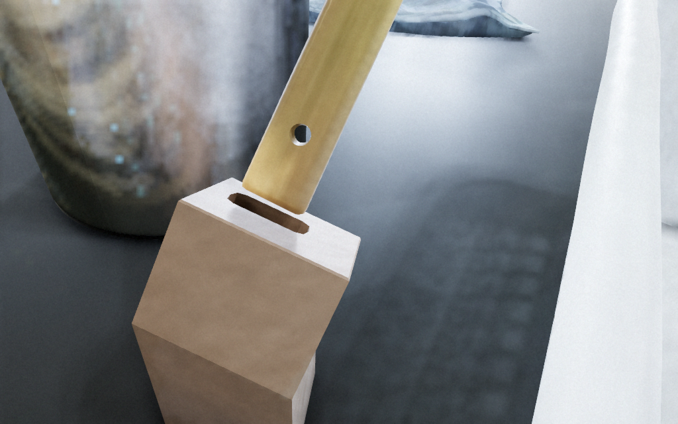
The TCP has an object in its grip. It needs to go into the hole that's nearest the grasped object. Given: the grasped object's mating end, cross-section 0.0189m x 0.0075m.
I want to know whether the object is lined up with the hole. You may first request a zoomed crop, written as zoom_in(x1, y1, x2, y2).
zoom_in(100, 0, 440, 340)
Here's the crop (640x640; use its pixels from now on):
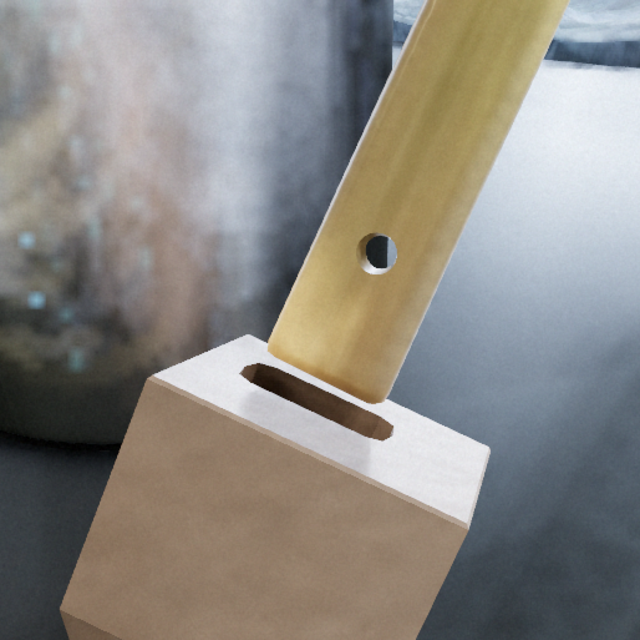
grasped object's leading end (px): [323, 379]
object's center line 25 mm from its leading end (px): [395, 220]
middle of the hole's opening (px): [319, 400]
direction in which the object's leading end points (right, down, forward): [-0.43, 0.88, 0.22]
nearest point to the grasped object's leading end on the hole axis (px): [329, 375]
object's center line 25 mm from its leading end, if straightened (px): [391, 218]
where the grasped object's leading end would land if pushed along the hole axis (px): [312, 405]

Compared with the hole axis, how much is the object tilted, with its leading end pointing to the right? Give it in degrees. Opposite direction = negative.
-1.3
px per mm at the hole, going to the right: 6.8

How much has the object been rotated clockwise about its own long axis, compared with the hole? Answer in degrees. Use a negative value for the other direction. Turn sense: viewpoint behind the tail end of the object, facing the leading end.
-0.8

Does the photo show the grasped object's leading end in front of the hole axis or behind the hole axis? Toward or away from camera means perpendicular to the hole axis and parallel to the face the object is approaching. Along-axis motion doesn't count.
in front

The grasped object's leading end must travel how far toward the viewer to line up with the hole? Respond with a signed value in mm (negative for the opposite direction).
-3.8
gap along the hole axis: 4.2 mm

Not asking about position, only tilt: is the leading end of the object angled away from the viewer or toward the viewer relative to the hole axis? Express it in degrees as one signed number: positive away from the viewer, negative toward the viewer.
-0.2
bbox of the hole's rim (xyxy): [241, 364, 393, 440]
